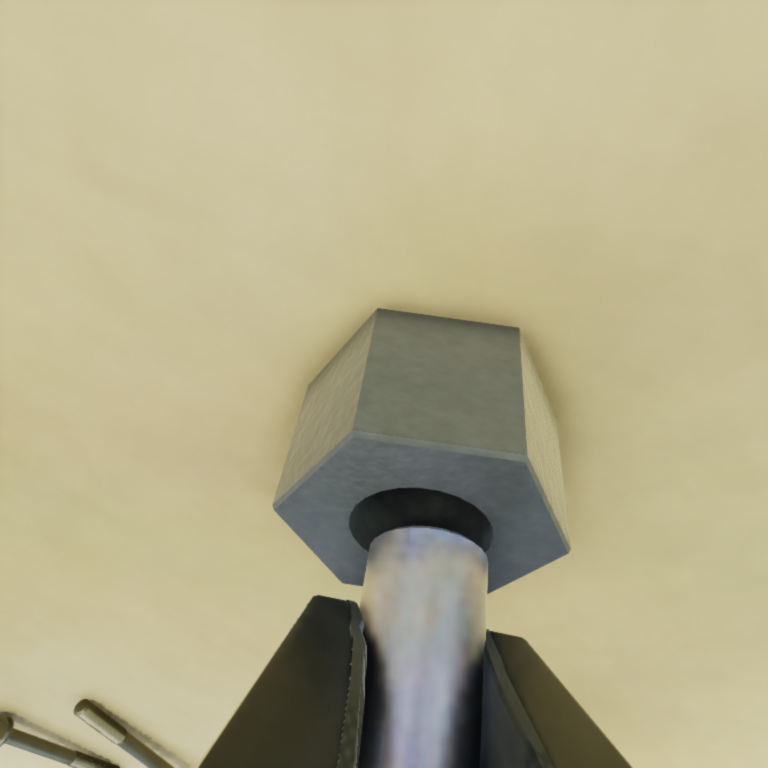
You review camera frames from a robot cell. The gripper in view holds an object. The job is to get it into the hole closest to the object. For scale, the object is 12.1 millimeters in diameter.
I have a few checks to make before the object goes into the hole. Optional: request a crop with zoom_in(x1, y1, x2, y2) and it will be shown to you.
zoom_in(250, 298, 720, 768)
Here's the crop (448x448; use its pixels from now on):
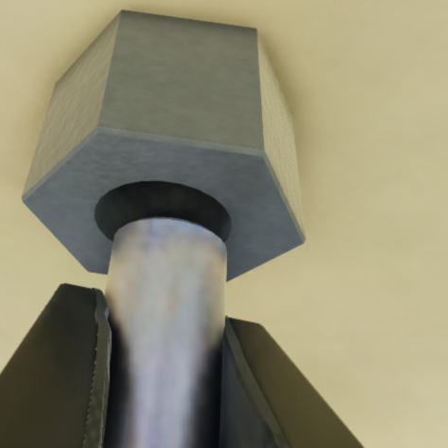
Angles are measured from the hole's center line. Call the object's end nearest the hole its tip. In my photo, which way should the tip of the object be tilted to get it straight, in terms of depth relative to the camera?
Away from the camera
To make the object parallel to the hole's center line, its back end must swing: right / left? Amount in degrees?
right, 1.2°
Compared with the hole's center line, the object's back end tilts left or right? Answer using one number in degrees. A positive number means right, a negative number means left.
-1.2
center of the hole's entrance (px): [162, 222]
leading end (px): [170, 242]
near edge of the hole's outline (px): [165, 180]
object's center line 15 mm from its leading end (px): [155, 394]
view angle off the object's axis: 63.3°
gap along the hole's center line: 2.3 mm
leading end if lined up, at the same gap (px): [160, 241]
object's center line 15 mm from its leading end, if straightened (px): [159, 390]
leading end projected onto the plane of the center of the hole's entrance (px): [171, 223]
